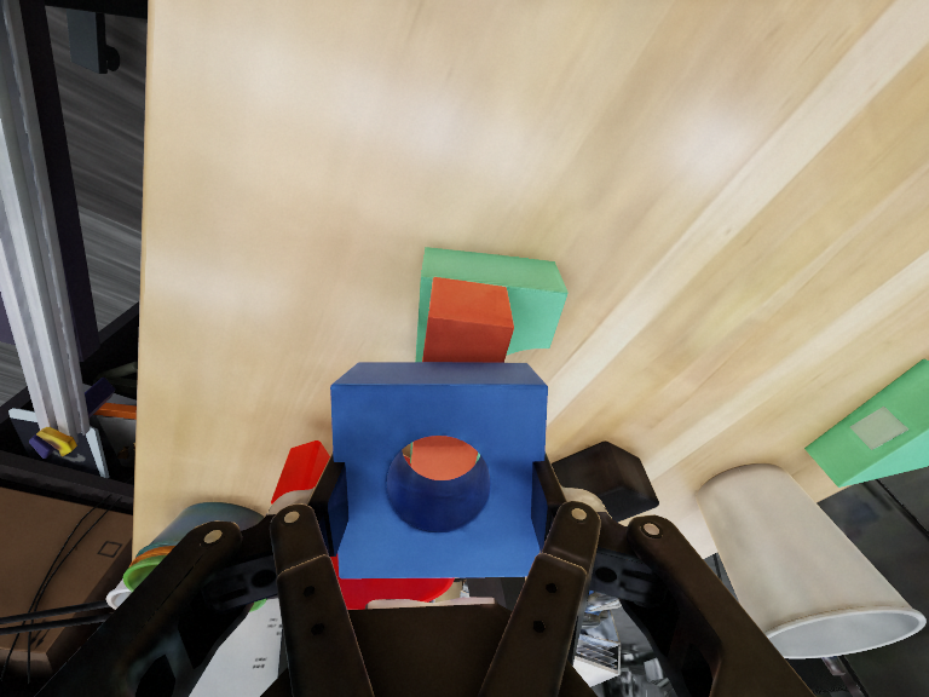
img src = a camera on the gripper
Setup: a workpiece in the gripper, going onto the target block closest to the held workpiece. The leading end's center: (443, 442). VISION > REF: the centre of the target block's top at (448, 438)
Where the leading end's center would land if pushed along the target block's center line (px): (444, 410)
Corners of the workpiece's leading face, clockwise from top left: (356, 361), (528, 362), (521, 516), (362, 518)

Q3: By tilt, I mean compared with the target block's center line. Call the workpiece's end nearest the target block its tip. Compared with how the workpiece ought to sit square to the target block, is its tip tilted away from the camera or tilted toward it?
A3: Away from the camera

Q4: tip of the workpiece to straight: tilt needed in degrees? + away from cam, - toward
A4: -27°

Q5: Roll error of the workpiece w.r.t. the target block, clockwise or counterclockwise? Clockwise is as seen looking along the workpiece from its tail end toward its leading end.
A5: Counterclockwise

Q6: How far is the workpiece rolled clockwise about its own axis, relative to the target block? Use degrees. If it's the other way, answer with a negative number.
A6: -7

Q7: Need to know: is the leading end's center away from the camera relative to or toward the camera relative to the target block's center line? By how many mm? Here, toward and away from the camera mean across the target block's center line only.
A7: 22 mm toward

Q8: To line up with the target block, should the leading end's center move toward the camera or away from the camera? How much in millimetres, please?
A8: 22 mm away
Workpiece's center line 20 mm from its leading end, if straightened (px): (441, 481)
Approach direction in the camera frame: [-0.01, -0.61, 0.79]

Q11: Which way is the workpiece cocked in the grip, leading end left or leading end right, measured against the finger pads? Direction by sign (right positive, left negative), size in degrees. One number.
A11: 0
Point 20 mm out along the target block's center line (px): (447, 471)
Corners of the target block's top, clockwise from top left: (425, 317), (515, 328), (463, 515), (405, 510)
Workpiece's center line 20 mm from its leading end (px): (441, 463)
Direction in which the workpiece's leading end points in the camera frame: [-0.03, -0.17, 0.98]
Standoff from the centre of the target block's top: 20 mm

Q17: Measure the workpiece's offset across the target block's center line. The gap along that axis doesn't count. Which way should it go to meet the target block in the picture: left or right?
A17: Right

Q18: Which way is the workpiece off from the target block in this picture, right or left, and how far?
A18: Left, 3 mm
